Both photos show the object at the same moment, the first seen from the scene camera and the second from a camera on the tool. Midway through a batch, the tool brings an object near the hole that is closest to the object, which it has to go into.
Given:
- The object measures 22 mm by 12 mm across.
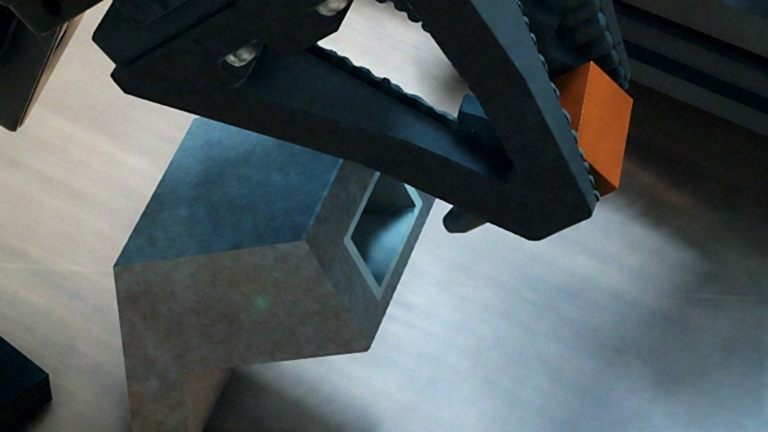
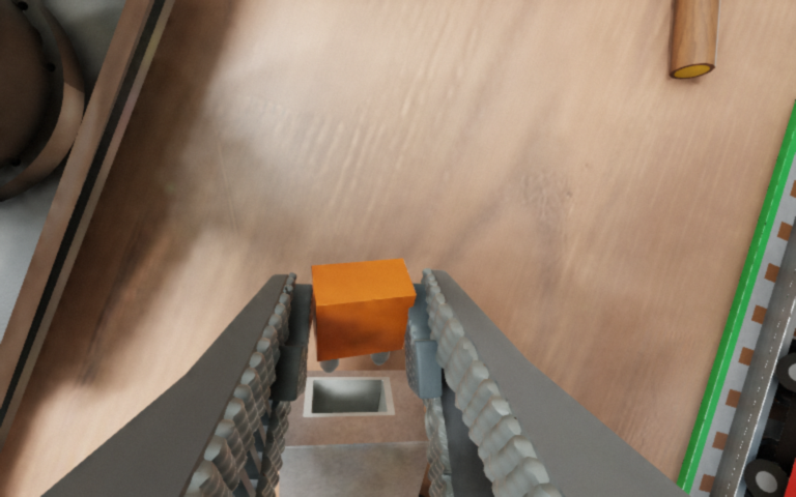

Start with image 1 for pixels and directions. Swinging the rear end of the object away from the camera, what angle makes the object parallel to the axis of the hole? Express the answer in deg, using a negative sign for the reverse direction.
8
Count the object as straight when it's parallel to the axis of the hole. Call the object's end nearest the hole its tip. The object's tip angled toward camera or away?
away
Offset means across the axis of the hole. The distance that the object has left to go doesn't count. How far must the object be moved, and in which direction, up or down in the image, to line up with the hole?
3.0 mm down
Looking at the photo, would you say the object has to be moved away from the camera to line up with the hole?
Yes
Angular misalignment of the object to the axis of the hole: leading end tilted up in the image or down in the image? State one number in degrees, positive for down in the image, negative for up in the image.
14
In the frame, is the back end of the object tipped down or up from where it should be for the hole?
up
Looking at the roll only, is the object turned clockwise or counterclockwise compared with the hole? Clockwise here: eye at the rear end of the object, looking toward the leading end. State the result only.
Counterclockwise
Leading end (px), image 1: (454, 195)
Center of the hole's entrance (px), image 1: (384, 221)
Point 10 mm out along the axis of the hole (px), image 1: (430, 215)
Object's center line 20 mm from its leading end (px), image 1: (536, 156)
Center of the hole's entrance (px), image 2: (349, 395)
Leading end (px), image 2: (354, 363)
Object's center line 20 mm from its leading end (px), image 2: (358, 322)
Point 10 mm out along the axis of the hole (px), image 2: (352, 372)
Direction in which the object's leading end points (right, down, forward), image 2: [-0.13, 0.73, 0.67]
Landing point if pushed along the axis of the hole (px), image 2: (349, 405)
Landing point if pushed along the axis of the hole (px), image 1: (375, 206)
